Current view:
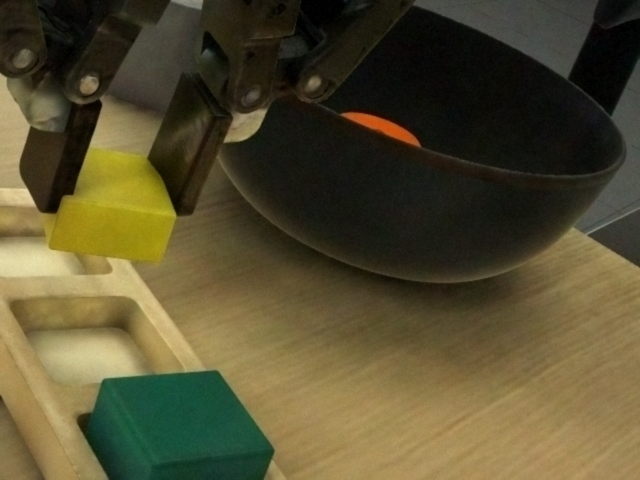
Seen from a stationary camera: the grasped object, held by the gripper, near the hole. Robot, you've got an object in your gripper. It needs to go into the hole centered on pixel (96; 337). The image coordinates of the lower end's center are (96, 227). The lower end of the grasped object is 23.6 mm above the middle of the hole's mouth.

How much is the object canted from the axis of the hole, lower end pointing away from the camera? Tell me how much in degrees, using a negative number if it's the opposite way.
1
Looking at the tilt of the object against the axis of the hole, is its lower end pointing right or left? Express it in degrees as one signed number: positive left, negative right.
1
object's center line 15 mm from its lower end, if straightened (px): (109, 181)
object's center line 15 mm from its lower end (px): (110, 181)
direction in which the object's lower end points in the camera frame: [-0.34, 0.83, 0.45]
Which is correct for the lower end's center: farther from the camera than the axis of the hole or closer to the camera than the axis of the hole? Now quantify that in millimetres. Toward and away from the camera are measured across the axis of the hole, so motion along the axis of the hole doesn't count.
farther, 18.6 mm
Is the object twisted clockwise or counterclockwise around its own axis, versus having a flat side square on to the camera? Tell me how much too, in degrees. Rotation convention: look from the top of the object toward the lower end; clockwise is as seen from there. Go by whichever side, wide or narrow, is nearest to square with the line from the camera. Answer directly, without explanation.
counterclockwise, 17 degrees
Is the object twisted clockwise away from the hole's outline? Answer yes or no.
Yes
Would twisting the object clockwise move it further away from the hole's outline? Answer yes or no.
Yes
